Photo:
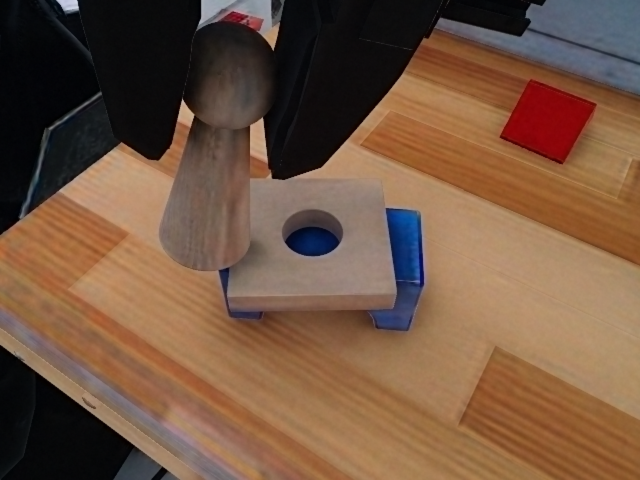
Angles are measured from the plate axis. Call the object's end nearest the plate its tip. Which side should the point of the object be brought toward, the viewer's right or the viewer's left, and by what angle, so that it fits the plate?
The viewer's right, 13°
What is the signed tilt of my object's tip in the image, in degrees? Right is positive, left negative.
-13°
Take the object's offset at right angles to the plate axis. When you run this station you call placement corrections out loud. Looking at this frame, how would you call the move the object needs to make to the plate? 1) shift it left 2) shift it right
2
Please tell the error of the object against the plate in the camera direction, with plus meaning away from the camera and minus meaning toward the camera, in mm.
-4 mm
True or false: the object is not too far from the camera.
True
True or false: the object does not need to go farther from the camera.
False
